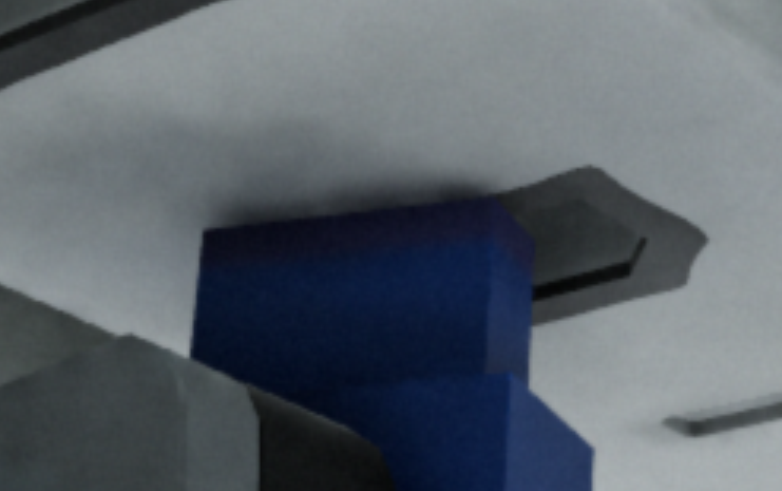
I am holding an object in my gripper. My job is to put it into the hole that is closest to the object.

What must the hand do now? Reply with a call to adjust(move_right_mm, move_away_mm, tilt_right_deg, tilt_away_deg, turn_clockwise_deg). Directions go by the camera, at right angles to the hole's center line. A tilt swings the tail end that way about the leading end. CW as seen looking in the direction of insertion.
adjust(6.6, 4.3, 1, -2, 0)
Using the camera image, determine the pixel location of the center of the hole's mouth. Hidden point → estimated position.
(494, 268)
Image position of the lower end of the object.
(375, 241)
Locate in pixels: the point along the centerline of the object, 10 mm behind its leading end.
(361, 419)
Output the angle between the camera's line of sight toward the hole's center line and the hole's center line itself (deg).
66.4
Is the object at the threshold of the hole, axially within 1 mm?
yes
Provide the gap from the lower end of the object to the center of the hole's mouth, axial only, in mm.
0.6
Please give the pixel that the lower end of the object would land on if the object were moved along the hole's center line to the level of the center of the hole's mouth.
(375, 231)
